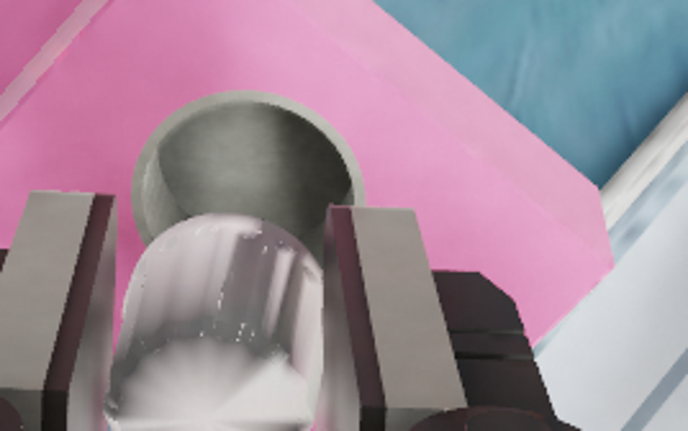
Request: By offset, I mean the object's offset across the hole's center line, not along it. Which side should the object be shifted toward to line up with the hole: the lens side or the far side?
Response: the lens side

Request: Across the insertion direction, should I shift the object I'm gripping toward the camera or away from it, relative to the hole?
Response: I should shift it toward the camera.

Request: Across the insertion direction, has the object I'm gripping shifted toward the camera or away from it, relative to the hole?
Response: It has shifted away from the camera.

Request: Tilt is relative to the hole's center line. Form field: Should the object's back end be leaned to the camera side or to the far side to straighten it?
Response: The back end should be leaned 3° to the far side.

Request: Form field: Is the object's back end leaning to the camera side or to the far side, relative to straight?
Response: The back end leans 3° to the camera side.

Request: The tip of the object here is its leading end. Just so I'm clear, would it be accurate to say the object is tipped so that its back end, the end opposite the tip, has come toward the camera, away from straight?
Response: Yes
